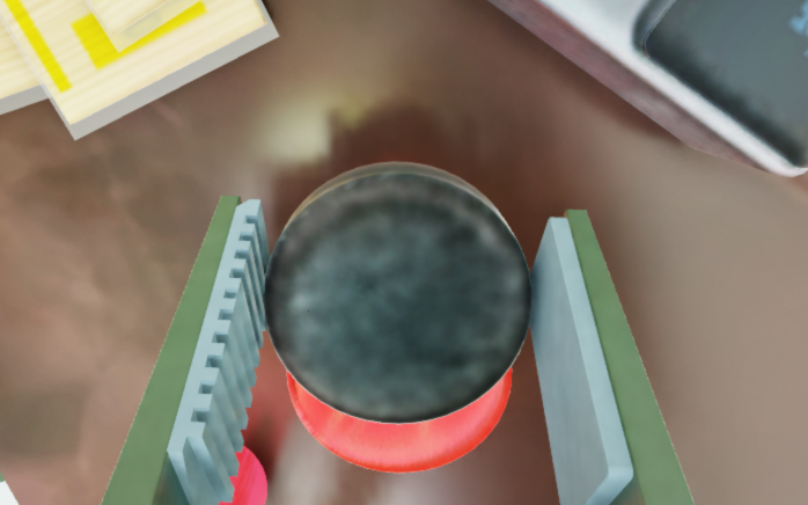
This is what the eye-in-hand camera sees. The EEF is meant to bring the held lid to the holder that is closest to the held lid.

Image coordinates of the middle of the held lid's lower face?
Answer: (395,285)
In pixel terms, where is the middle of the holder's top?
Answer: (398,379)
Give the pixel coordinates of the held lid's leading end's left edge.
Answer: (272,286)
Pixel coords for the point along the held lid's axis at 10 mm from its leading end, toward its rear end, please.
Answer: (396,304)
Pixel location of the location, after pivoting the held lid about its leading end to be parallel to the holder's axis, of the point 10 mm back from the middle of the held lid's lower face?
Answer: (395,304)
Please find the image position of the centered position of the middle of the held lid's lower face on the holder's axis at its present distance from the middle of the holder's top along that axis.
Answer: (398,382)
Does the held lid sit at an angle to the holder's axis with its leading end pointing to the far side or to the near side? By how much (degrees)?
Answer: 1° to the far side
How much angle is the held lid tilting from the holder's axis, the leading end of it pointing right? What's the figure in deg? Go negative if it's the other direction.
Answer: -1
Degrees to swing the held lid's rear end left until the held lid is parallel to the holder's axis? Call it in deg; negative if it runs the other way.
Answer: +1
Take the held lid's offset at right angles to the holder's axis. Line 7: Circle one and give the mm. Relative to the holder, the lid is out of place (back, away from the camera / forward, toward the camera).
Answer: Forward, toward the camera, 23.2 mm
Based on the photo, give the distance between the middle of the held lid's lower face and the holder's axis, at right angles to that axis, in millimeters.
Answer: 23.2
